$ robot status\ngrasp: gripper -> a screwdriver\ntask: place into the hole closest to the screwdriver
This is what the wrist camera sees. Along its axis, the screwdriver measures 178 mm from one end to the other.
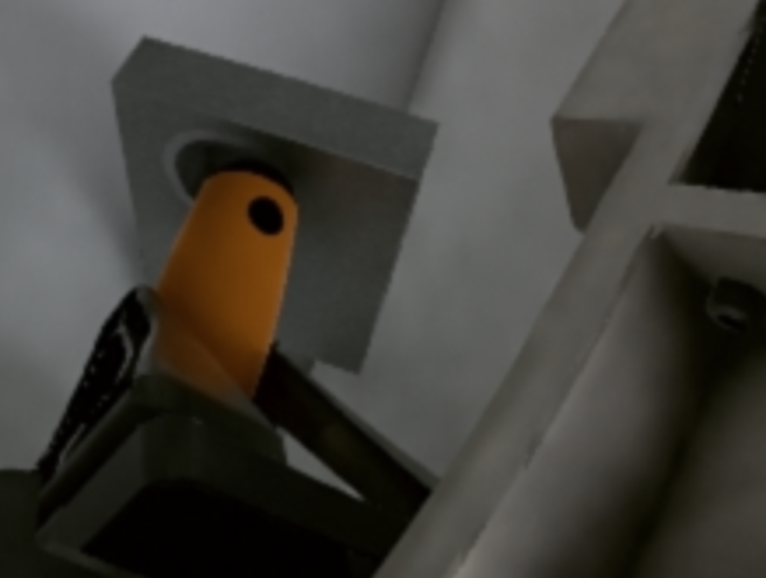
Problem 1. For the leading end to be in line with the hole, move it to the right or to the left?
left
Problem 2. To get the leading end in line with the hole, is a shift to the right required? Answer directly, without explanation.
no
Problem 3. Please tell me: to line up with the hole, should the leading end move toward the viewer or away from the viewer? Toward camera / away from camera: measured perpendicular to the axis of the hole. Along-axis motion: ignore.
away
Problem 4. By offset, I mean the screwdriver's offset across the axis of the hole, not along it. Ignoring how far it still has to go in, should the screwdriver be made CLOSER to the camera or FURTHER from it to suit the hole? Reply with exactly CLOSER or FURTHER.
FURTHER
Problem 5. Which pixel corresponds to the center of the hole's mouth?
(229,183)
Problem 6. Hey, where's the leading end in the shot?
(255,182)
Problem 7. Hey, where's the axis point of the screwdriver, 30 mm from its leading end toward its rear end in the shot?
(220,292)
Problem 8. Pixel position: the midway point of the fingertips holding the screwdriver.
(197,340)
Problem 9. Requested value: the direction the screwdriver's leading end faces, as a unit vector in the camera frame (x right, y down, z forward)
[0.26, -0.79, 0.56]
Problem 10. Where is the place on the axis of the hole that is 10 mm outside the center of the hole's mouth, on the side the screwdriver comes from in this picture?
(212,214)
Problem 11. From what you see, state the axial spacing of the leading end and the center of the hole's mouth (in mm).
2 mm
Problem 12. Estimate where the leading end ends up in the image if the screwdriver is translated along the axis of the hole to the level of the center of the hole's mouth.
(258,177)
